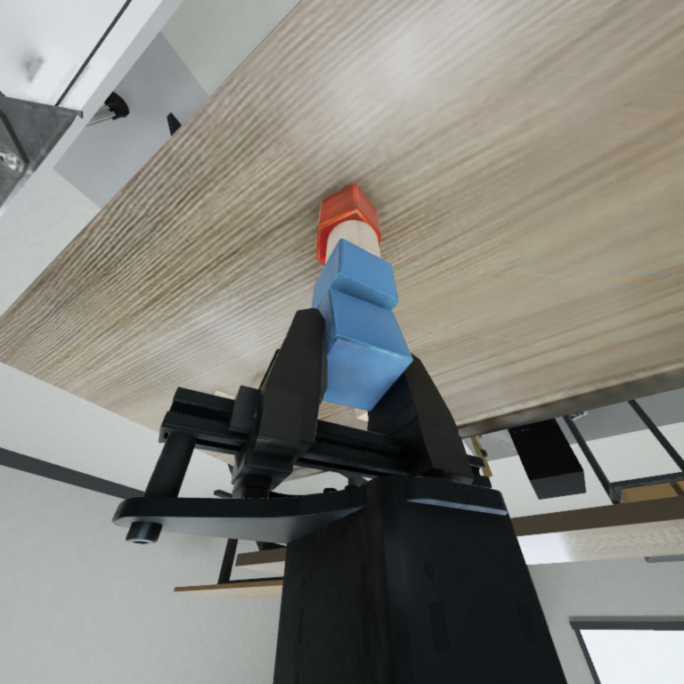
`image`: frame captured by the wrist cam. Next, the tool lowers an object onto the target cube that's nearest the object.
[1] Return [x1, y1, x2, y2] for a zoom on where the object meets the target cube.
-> [260, 210, 470, 420]
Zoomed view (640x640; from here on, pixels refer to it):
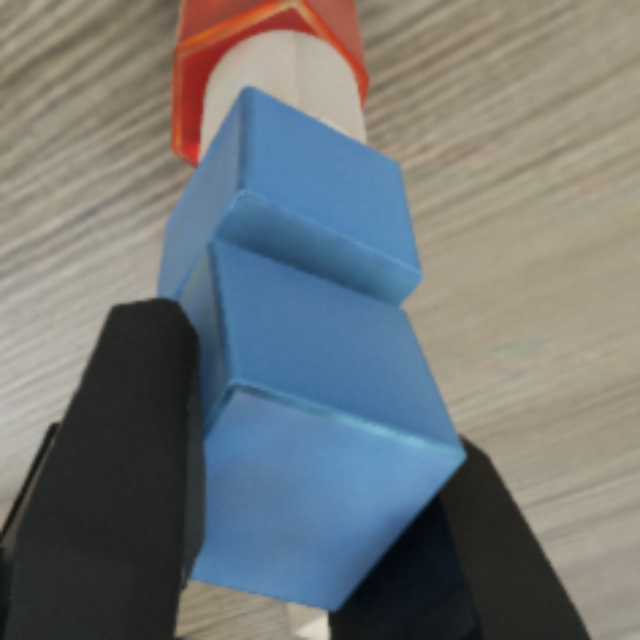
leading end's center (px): (262, 358)
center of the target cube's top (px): (282, 311)
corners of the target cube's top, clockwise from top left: (241, 188), (429, 278), (314, 410), (145, 343)
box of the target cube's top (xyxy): [145, 188, 429, 410]
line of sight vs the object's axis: 38.2°
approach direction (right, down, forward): [0.01, -0.71, 0.70]
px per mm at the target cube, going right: 7.1
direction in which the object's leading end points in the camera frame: [-0.11, -0.64, 0.76]
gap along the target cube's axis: 6 mm
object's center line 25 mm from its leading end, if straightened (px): (262, 502)
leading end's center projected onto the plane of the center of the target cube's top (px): (262, 331)
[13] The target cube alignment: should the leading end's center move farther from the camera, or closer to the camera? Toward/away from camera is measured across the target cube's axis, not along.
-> closer
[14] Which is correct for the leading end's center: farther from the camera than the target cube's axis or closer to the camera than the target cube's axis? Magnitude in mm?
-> farther, 4 mm
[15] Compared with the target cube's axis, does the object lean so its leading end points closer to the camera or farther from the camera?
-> farther
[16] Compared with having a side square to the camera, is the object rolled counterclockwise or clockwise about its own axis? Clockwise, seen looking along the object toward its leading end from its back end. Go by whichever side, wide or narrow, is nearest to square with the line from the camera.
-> clockwise
